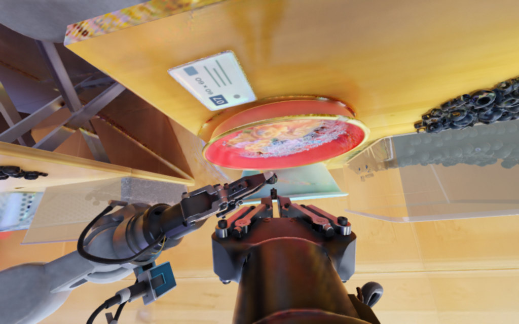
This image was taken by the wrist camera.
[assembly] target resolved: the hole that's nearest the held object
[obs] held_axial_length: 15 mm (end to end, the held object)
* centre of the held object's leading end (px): (273, 187)
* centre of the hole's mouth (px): (271, 183)
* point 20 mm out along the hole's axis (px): (273, 198)
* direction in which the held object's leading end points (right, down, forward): [-0.03, -0.96, 0.28]
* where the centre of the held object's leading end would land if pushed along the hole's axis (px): (272, 183)

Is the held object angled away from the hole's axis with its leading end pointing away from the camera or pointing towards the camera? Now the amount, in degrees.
Can't tell exactly from this view: somewhere between 26° towards and 12° away. A closer look or another angle would help.

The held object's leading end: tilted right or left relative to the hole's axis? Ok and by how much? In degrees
right, 3°

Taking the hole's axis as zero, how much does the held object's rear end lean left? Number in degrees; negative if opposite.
3

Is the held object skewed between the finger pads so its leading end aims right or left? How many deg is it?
0°
